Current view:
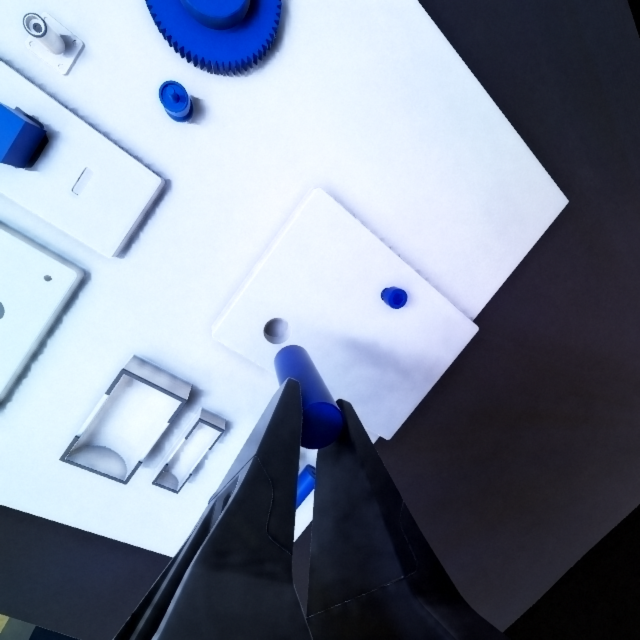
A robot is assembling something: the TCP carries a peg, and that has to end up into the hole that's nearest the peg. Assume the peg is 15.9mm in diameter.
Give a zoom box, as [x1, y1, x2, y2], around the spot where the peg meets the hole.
[210, 230, 410, 430]
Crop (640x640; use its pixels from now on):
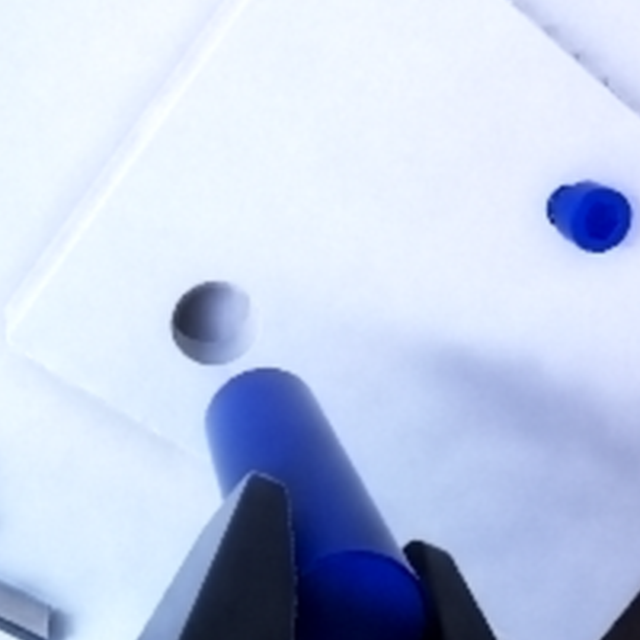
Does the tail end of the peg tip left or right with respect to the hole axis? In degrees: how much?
Right, 1°
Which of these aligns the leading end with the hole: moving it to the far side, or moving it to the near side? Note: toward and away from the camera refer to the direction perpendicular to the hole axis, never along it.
Far side
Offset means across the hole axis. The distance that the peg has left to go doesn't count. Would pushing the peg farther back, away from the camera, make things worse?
No
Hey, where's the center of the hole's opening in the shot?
(216, 323)
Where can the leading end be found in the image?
(262, 421)
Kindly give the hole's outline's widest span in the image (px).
90 px
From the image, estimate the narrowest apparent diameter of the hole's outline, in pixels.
83 px
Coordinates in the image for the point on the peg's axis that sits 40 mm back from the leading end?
(325, 578)
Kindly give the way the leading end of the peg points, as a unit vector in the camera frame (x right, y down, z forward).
[-0.24, -0.27, 0.93]
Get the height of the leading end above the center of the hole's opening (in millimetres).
58.1 mm
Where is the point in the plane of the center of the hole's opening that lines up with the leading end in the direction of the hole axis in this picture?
(217, 298)
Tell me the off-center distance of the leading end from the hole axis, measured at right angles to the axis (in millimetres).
5.1 mm
